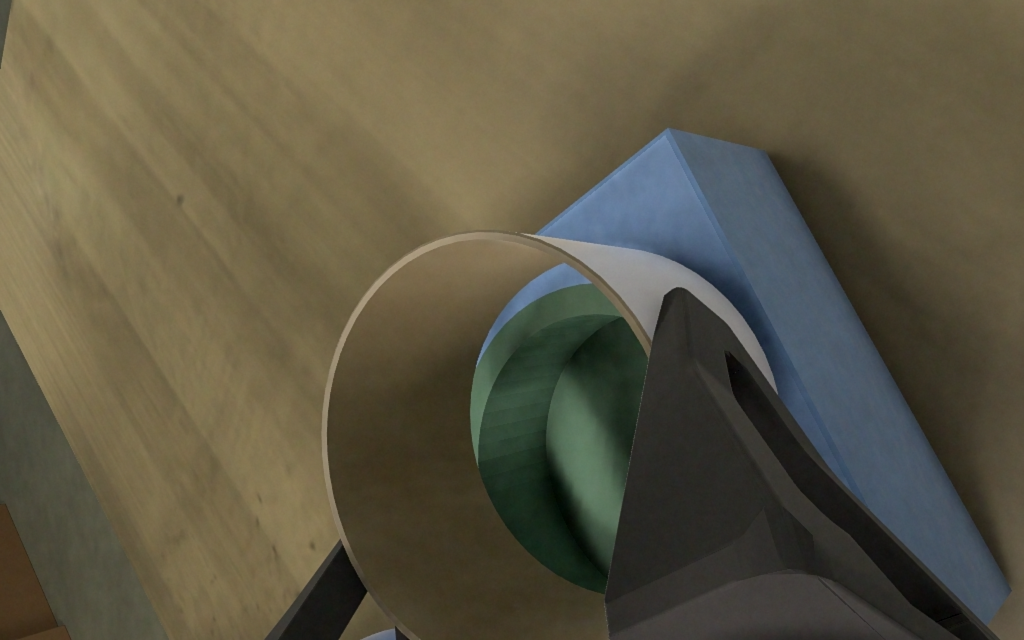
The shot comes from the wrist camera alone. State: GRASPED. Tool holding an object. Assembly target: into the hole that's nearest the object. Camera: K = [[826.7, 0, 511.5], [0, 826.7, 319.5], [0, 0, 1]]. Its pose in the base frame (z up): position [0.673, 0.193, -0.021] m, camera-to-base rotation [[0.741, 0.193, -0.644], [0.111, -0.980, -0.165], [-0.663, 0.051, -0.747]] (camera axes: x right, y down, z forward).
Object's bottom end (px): (605, 424)
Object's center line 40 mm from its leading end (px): (501, 448)
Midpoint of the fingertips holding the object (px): (530, 416)
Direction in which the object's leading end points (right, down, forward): [0.57, -0.01, 0.82]
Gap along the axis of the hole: 6 mm
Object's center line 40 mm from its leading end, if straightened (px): (482, 455)
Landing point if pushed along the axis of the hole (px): (619, 420)
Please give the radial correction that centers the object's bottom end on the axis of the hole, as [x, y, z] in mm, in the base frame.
[-2.6, -16.4, 0.0]
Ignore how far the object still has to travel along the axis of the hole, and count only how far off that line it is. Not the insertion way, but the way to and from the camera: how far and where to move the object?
11 mm farther from the camera
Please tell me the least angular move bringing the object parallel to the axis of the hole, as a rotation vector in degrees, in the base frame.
[4, -6, 0]
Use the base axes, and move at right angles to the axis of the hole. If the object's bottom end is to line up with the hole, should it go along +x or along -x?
-x
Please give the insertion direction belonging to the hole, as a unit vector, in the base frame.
[0.00, 0.00, -1.00]
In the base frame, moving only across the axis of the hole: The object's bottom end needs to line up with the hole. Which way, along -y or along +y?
-y
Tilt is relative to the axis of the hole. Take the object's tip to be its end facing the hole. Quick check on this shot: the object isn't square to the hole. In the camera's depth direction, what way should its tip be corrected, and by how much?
Toward the camera, 7°
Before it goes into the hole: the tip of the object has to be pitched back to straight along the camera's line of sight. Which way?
Toward the lens
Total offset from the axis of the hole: 17 mm
